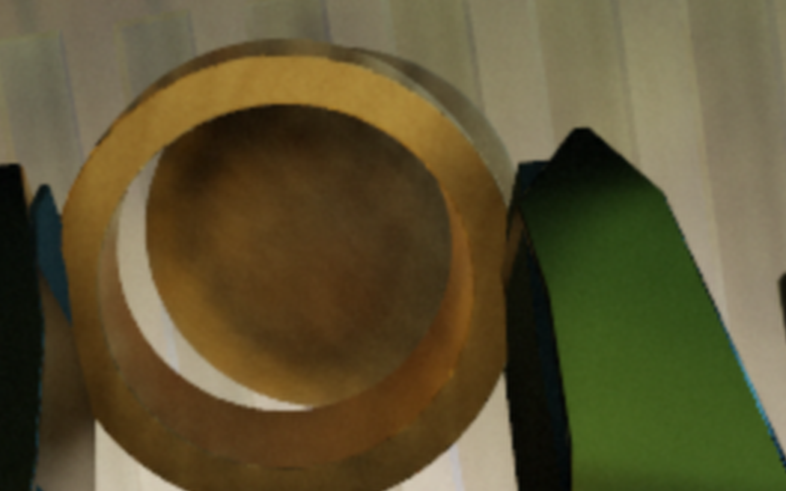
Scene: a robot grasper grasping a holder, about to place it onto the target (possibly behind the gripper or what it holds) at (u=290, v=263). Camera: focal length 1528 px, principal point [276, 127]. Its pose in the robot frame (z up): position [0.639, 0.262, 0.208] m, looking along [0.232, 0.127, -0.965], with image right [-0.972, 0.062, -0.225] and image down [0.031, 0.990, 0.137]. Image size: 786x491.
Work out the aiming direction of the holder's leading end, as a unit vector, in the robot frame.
[0.23, -0.02, -0.97]
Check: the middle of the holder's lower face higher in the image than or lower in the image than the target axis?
higher
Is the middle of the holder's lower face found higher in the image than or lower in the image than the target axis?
higher
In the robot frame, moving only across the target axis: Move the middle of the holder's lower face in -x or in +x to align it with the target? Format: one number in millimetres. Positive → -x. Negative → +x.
-0.6
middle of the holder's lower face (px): [284, 249]
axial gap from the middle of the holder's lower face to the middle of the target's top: 4.6 mm
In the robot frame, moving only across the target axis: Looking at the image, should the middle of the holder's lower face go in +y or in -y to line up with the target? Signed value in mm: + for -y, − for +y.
-2.5
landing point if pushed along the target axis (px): [294, 239]
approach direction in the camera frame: [0.23, -0.14, 0.96]
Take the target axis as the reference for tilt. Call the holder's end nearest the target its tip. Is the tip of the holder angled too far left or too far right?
Too far left
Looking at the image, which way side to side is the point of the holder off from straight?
Left
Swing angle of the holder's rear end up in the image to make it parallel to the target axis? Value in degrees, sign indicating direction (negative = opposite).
0
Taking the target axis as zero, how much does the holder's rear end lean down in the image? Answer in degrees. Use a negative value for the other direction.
0
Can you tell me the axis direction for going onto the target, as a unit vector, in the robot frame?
[0.00, 0.00, -1.00]
